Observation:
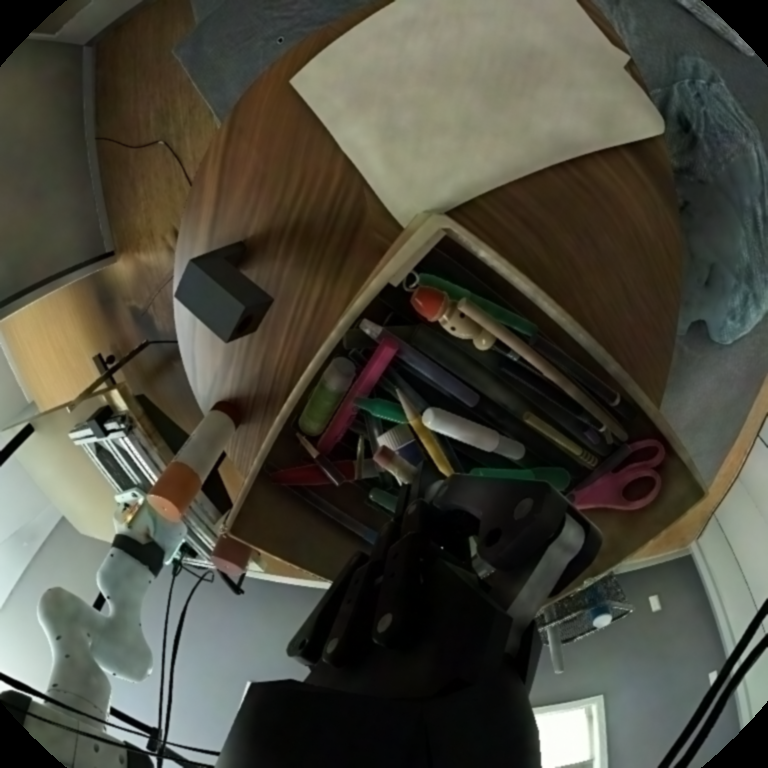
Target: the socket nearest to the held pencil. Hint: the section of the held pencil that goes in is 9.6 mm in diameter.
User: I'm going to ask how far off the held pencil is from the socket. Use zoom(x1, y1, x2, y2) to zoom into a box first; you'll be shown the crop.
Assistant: zoom(170, 300, 450, 580)
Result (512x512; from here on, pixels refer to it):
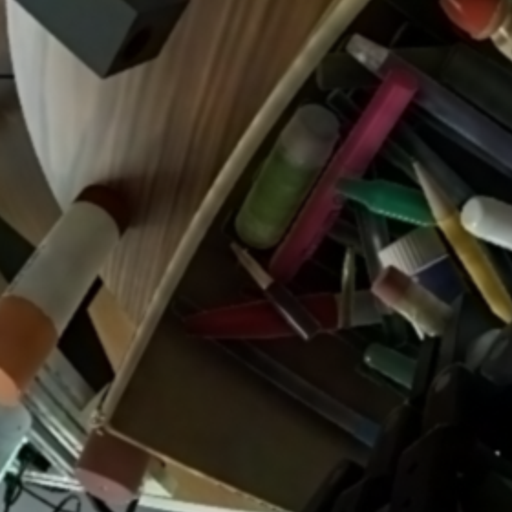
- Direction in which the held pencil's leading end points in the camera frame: [-0.78, -0.62, -0.09]
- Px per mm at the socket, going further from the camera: 1.3

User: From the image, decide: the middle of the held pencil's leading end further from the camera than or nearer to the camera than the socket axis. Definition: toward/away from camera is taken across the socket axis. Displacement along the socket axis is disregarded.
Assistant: Further

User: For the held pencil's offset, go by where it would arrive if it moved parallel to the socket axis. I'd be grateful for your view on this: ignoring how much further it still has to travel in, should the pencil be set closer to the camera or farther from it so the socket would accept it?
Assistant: closer
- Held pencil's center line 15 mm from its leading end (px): (424, 309)
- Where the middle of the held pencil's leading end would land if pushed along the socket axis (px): (122, 66)
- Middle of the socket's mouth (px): (136, 44)
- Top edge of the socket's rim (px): (150, 28)

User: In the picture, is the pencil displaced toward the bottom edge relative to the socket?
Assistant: Yes

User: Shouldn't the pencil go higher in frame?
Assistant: Yes
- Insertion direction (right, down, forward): [-0.78, -0.62, -0.06]
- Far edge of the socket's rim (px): (141, 49)
